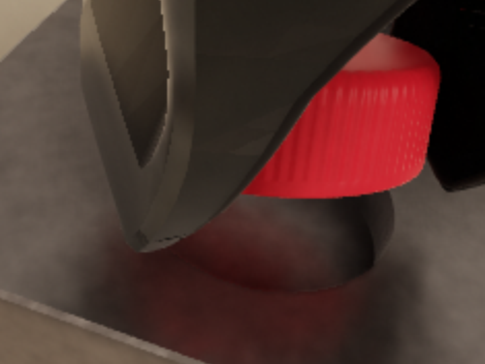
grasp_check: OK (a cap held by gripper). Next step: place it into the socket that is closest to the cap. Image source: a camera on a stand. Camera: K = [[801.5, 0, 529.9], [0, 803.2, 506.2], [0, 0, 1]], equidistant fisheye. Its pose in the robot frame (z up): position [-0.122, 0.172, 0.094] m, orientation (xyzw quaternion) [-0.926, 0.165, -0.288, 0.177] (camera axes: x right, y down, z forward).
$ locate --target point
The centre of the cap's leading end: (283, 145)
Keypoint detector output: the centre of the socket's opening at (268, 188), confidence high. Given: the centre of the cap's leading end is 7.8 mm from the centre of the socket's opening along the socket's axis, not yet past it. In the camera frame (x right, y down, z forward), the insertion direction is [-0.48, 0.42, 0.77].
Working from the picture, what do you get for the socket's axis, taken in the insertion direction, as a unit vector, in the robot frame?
[0.00, 0.00, -1.00]
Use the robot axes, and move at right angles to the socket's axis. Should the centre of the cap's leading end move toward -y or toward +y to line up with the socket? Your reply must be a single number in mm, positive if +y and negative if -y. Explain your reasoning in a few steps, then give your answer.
Move to the right ≈ 0.1 mm, along [0.89, -0.47, 0.00]
Move further from the camera ≈ 1.6 mm, along [0.47, 0.89, 0.00]
y: 0.1 × -0.47 + 1.6 × 0.89 = 1.4 mm
Answer: +1.4
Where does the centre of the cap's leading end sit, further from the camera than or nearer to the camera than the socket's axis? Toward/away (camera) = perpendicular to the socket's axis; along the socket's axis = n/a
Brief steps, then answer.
Lower end at (283, 145), socket at (268, 188)
Gap along the axis ≈ 7.8 mm
Pushed straight in, it lands at (264, 197)
Its miss has a component of 9.4 px nearer to the camera
Scale that way ≈ 5.88 px/mm
Offset = 9.4 / 5.88 = 1.6 mm
Answer: Nearer
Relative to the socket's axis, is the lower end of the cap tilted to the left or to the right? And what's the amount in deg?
Right, 13°
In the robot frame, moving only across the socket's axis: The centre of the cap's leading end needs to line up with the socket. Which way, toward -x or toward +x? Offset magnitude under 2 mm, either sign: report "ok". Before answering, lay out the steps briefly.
Move to the right ≈ 0.1 mm, along [0.89, -0.47, 0.00]
Move further from the camera ≈ 1.6 mm, along [0.47, 0.89, 0.00]
x: 0.1 × 0.89 + 1.6 × 0.47 = 0.8 mm
Answer: ok
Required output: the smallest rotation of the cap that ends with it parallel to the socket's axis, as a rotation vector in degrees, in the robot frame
[23, 3, 0]
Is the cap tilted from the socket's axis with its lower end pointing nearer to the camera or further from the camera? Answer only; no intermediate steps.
Nearer
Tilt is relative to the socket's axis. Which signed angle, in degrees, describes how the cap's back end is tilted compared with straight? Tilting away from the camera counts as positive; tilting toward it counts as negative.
+19°
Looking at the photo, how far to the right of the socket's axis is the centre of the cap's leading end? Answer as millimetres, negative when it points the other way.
-0.1
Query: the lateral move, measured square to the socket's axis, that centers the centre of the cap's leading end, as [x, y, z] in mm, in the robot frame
[0.9, 1.4, 0.0]
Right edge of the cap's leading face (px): (423, 161)
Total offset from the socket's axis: 1.6 mm
